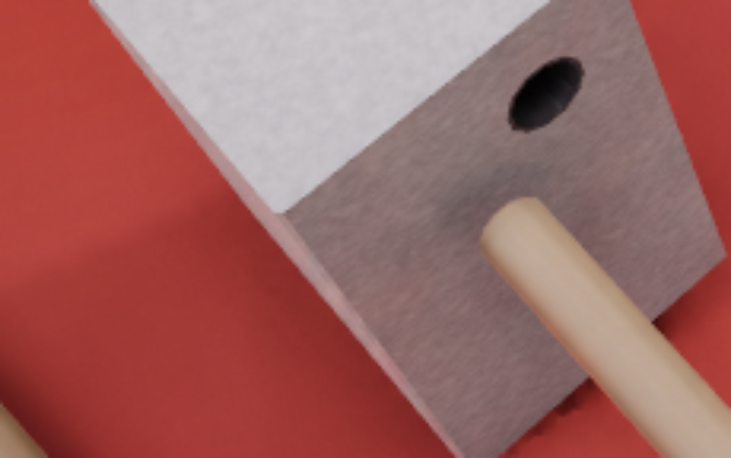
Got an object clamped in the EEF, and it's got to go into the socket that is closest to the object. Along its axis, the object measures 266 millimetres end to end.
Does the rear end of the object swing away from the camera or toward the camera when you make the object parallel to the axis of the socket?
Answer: toward
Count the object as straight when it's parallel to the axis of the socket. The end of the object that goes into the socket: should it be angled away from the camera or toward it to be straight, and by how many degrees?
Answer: Away from the camera, 3.4°
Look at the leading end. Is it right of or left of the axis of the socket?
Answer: left
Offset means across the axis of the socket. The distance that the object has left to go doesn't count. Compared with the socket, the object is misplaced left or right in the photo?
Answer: Left
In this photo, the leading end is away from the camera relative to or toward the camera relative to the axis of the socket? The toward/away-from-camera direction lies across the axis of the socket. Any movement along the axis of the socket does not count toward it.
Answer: away
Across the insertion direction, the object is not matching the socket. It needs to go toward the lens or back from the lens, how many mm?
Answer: Toward the lens, 4.4 mm.
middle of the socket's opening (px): (545, 94)
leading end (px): (507, 222)
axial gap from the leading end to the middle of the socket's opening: 4.1 mm
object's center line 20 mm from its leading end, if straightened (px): (648, 374)
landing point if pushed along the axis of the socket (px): (480, 193)
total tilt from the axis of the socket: 3.6 deg
